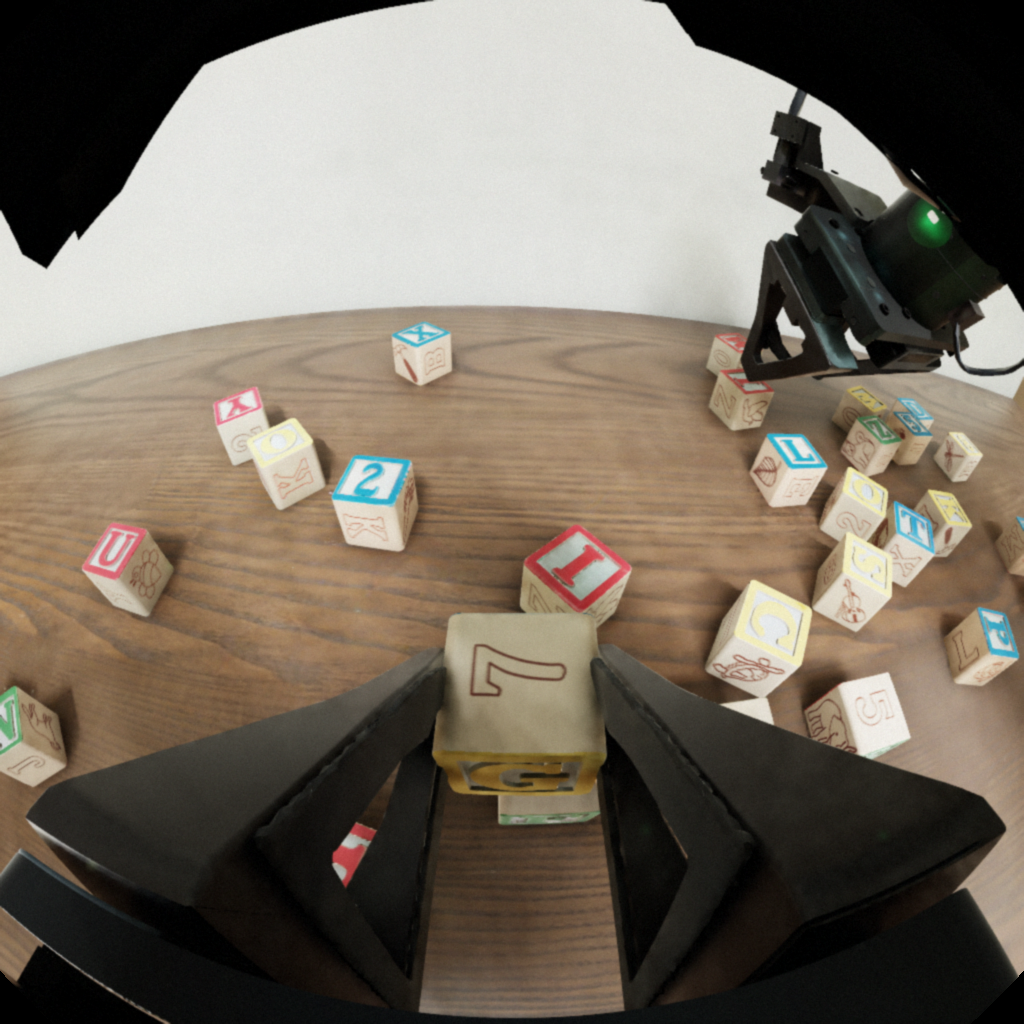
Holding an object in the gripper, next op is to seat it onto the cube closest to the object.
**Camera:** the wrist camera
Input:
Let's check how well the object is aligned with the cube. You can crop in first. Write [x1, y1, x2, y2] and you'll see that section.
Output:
[350, 560, 660, 870]
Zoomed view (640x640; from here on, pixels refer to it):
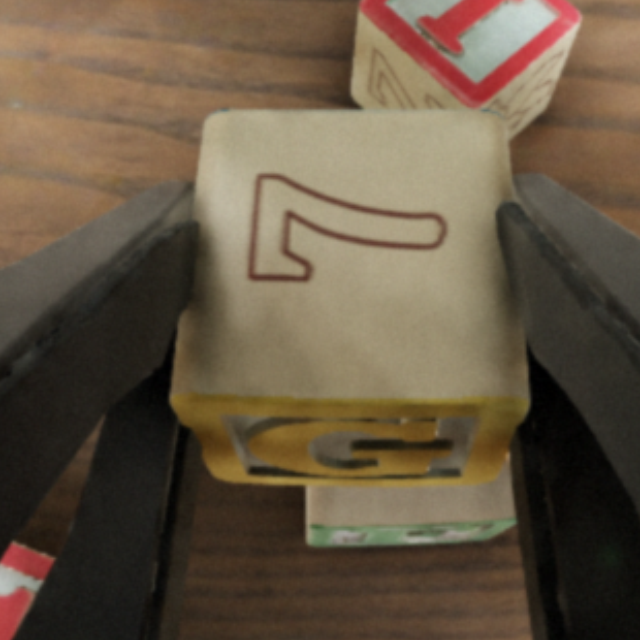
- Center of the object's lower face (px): x=357, y=362
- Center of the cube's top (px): x=415, y=423
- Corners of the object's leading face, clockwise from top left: x=238, y=246, x=480, y=247, x=492, y=485, x=217, y=482
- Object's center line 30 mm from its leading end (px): x=351, y=245
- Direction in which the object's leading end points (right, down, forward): [0.04, 0.74, 0.67]
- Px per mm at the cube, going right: 7.1
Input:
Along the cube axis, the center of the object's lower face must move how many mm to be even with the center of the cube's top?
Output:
Can't tell exactly when looking along the axis: roughly 24 to 39 mm. A side view would help.
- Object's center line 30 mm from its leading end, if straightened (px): x=377, y=269
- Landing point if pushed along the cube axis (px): x=345, y=414
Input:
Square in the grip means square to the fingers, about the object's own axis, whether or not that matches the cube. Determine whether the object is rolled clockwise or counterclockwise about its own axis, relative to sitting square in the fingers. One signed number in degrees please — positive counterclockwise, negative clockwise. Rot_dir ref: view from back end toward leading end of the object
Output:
-1
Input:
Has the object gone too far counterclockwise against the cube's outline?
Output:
No
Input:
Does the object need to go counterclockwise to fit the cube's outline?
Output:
Yes
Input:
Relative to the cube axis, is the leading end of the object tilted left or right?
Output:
Right
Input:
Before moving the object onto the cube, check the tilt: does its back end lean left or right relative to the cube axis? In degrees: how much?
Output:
Left, 4°
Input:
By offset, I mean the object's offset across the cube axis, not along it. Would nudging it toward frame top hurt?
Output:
Yes
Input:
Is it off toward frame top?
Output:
Yes
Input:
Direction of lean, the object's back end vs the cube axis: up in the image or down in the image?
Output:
Up
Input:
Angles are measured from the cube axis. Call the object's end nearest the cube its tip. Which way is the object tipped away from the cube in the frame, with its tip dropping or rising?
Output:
dropping
